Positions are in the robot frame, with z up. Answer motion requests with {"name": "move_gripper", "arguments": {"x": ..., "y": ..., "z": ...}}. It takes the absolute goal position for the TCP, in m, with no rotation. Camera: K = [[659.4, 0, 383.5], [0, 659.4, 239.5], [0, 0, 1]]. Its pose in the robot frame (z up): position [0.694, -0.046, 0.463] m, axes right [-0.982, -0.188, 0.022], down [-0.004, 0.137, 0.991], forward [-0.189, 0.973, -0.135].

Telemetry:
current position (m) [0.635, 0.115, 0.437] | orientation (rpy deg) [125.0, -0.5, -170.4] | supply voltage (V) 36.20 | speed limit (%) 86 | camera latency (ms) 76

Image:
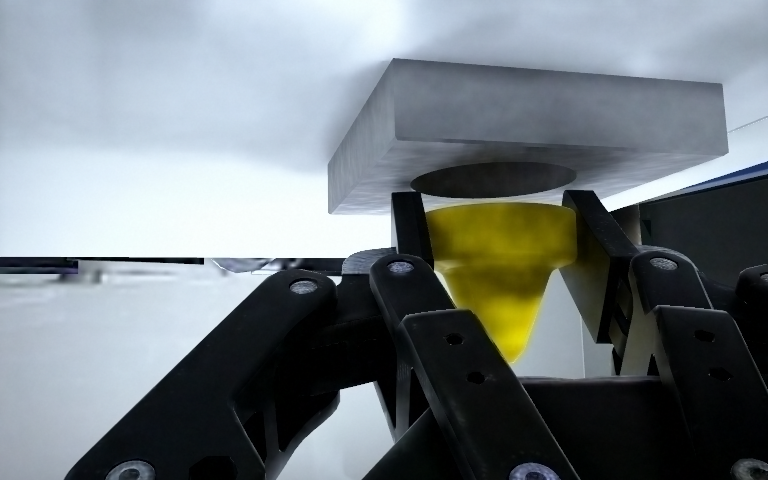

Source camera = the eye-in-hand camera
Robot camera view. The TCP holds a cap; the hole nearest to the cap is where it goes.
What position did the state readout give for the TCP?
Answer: [0.635, 0.115, 0.437]
